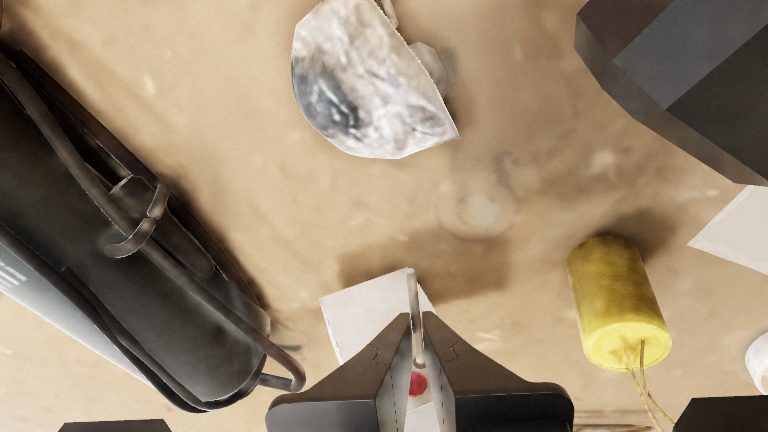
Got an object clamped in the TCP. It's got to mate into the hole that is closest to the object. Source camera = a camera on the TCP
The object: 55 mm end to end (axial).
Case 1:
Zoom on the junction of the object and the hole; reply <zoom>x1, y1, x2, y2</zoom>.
<zoom>340, 280, 460, 400</zoom>
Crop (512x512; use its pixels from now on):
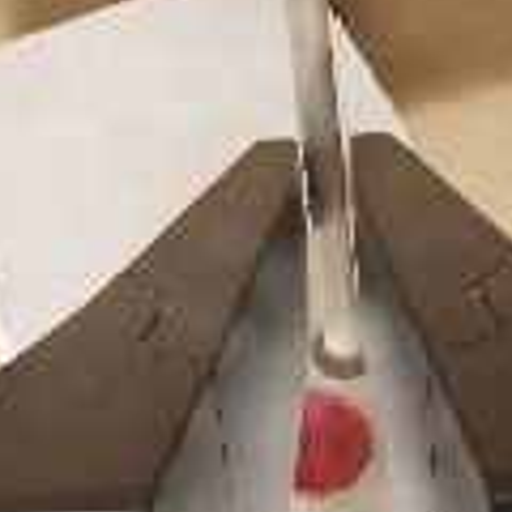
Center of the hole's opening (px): [310, 442]
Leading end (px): [345, 360]
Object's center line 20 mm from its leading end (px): [331, 231]
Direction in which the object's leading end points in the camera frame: [0.11, 0.79, 0.60]
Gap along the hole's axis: 15.8 mm
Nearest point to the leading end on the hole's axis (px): [298, 352]
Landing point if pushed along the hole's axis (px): [355, 451]
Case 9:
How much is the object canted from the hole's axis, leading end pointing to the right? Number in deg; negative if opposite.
-0.1
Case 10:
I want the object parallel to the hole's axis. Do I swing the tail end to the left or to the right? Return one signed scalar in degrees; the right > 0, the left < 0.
-0.1
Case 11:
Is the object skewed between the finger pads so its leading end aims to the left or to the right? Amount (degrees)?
0.8 degrees right
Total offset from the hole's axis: 4.8 mm
